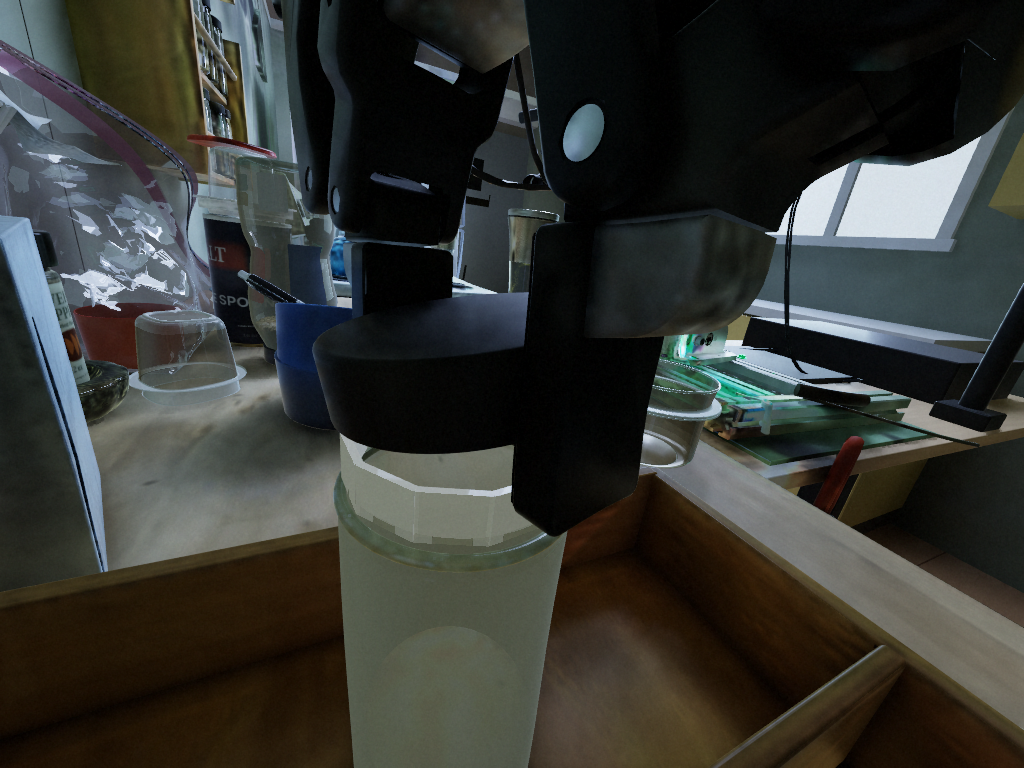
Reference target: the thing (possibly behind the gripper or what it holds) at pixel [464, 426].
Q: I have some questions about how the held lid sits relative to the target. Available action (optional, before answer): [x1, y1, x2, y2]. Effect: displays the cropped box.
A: [230, 220, 650, 640]
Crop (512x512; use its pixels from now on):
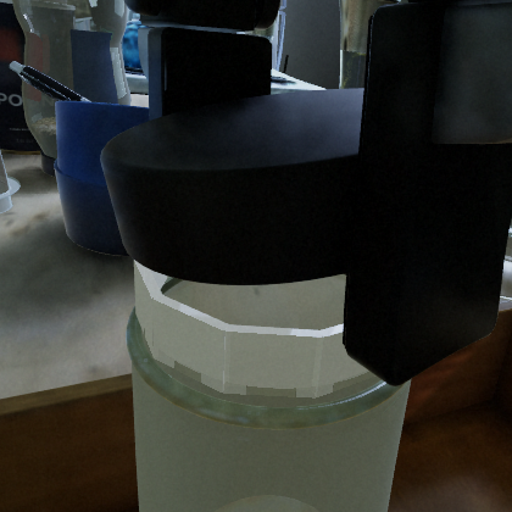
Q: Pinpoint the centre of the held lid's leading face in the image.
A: (296, 200)
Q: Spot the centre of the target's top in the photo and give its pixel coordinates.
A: (285, 252)
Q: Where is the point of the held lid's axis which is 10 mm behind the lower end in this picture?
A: (287, 138)
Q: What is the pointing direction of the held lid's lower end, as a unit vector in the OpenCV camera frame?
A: [0.08, 0.92, 0.38]
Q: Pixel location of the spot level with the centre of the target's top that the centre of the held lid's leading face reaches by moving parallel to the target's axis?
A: (291, 251)
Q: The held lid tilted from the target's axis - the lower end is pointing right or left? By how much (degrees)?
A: right, 12°
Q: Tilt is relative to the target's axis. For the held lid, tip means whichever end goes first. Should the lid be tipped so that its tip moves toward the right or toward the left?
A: Its tip should move toward the left.
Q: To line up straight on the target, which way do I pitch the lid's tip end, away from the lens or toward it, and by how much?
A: Toward the lens, 2°
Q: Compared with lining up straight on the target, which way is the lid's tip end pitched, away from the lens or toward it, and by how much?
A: Away from the lens, 2°
